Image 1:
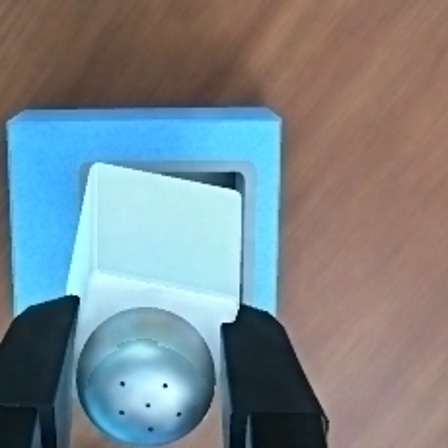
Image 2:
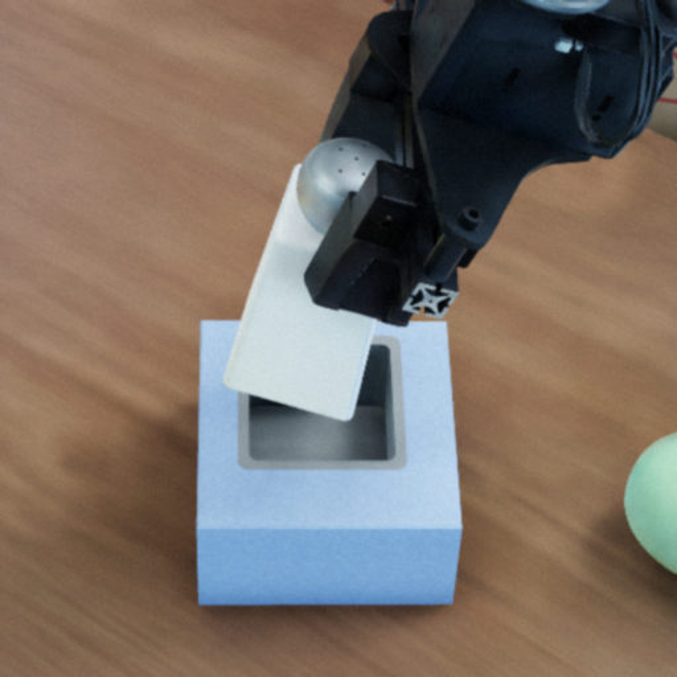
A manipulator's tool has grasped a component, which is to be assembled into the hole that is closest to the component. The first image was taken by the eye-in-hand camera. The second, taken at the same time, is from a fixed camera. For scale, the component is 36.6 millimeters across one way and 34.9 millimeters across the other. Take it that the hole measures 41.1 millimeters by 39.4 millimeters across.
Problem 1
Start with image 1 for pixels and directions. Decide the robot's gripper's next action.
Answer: Tilt the component's back end 10 deg up in the image, pivoting on its leading end. Roll it 13 deg counterclockwise, as seen from its back end. Move the component 4.2 mm right and 6.4 mm down in the image. Then slide it straight in.
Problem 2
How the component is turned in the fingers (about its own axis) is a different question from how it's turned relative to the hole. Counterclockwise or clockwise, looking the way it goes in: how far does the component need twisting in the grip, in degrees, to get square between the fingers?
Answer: counterclockwise, 12 degrees
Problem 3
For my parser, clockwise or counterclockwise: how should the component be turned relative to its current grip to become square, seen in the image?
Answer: counterclockwise
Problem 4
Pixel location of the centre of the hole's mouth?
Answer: (167, 244)
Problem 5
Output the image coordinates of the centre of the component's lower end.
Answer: (151, 241)
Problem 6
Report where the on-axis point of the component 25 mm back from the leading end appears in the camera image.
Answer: (151, 284)
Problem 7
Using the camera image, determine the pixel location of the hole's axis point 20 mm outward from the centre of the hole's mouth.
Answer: (168, 262)
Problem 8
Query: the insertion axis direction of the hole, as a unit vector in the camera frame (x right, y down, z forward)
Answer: [0.06, -0.24, 0.97]
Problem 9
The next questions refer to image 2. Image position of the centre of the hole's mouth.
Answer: (321, 401)
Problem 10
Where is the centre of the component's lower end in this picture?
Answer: (299, 355)
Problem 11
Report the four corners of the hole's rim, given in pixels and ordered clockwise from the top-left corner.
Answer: (249, 344), (389, 344), (395, 460), (248, 460)
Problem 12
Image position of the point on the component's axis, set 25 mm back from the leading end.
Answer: (317, 293)
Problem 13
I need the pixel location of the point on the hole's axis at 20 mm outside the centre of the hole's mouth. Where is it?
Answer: (323, 353)
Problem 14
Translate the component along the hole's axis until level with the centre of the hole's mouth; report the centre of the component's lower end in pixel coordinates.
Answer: (297, 412)
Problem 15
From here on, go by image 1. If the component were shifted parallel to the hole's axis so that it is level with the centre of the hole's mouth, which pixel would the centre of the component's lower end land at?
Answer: (152, 221)
